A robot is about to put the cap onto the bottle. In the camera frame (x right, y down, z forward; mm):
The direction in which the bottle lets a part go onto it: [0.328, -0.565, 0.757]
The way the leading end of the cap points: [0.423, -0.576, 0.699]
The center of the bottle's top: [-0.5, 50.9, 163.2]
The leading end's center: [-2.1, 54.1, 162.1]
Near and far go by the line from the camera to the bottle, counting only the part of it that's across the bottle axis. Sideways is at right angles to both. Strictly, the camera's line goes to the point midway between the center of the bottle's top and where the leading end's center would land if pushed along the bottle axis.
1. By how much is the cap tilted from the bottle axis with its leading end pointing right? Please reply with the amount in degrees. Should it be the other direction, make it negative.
5.1
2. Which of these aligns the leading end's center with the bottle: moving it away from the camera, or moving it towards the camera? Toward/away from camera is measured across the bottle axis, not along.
towards
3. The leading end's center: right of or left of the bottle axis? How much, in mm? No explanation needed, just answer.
0.1 mm left
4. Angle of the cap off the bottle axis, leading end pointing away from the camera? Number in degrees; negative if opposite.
-3.8
